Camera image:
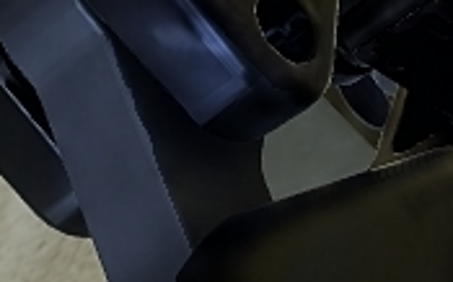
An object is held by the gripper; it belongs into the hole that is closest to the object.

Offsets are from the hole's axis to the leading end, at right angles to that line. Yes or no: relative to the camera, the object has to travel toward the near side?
Yes
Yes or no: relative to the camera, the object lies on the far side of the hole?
Yes
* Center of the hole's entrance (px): (364, 95)
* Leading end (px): (379, 81)
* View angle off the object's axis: 61°
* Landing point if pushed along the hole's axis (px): (374, 84)
